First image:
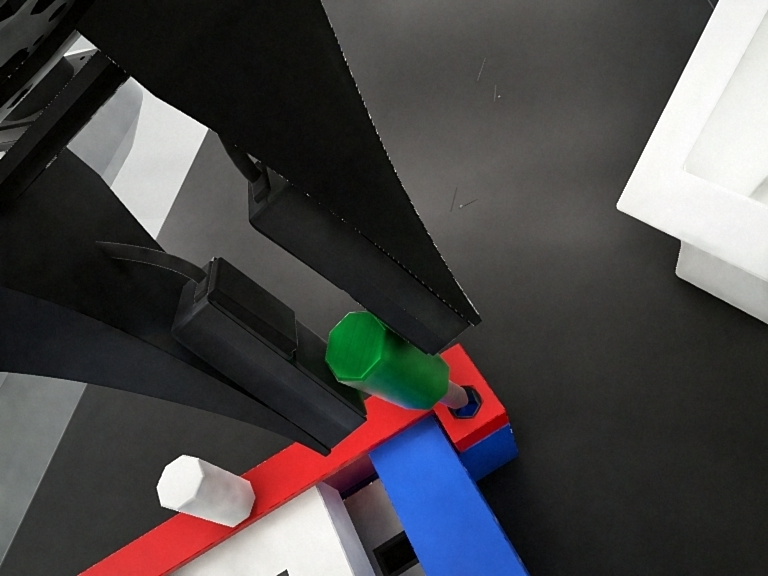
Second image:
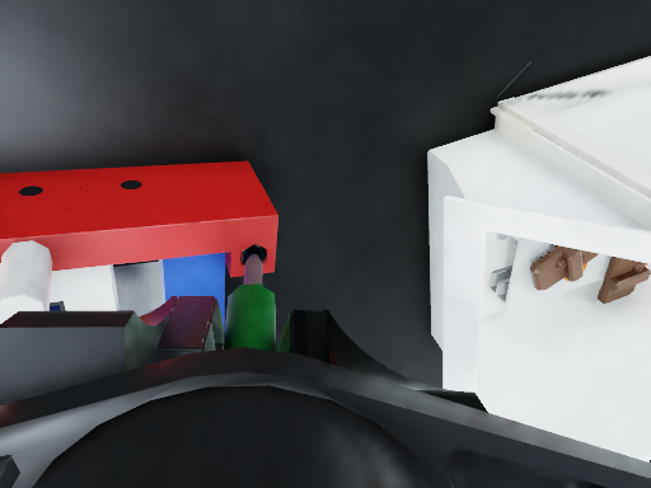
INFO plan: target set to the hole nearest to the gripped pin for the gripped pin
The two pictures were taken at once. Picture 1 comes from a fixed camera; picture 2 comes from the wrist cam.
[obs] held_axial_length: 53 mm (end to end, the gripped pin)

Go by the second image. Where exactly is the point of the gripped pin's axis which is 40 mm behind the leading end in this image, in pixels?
(250, 336)
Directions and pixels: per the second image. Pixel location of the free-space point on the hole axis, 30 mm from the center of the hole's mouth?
(277, 312)
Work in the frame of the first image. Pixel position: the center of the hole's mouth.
(463, 402)
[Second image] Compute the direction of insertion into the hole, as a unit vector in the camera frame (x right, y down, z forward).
[-0.35, -0.55, 0.76]
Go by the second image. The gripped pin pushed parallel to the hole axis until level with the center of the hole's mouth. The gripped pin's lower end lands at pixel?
(253, 256)
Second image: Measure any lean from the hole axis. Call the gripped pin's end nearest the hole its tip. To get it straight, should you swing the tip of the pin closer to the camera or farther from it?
closer
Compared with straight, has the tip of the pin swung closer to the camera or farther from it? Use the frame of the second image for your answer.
farther
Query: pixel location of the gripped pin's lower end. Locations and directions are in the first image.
(463, 401)
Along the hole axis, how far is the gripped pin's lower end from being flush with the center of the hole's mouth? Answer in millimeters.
0.3 mm
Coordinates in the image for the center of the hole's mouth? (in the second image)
(253, 256)
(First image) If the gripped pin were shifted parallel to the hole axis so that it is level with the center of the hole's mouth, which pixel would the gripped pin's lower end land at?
(463, 401)
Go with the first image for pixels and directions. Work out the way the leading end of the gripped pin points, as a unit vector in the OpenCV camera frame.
[0.51, 0.37, 0.77]
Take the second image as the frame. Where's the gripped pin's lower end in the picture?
(254, 256)
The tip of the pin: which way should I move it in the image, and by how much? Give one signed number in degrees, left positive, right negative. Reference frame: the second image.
14°
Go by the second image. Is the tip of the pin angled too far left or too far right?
Too far right
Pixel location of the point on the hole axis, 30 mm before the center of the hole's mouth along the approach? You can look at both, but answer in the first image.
(441, 355)
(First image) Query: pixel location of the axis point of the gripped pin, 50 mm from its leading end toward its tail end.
(362, 348)
